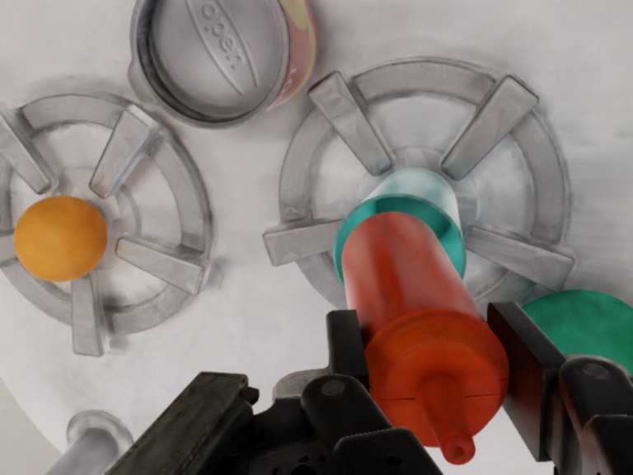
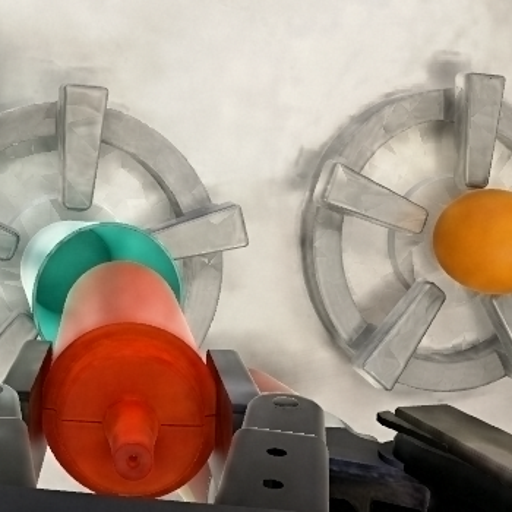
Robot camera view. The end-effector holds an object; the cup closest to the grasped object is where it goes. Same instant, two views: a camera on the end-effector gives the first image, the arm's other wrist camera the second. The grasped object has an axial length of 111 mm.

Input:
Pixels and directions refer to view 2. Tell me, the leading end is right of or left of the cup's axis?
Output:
right
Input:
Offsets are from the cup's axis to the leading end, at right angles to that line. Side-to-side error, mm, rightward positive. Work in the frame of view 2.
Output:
1.2 mm
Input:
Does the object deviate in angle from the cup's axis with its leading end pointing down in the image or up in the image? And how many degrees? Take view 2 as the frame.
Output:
up, 1 deg
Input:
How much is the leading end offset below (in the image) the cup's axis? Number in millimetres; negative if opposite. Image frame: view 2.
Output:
3.6
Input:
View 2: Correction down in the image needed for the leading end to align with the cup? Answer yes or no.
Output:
no
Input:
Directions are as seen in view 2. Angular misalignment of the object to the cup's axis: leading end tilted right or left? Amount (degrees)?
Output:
right, 14 deg
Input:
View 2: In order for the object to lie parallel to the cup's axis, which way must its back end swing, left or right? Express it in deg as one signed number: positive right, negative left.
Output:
14
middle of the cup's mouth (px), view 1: (398,258)
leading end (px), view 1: (391,258)
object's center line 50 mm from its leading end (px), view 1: (411,317)
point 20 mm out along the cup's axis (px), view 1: (391,278)
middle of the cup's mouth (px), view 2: (109,300)
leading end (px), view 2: (121,318)
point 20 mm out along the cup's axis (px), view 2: (125,312)
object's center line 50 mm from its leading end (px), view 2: (125,363)
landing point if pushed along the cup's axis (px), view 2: (112,311)
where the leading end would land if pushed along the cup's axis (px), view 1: (394,249)
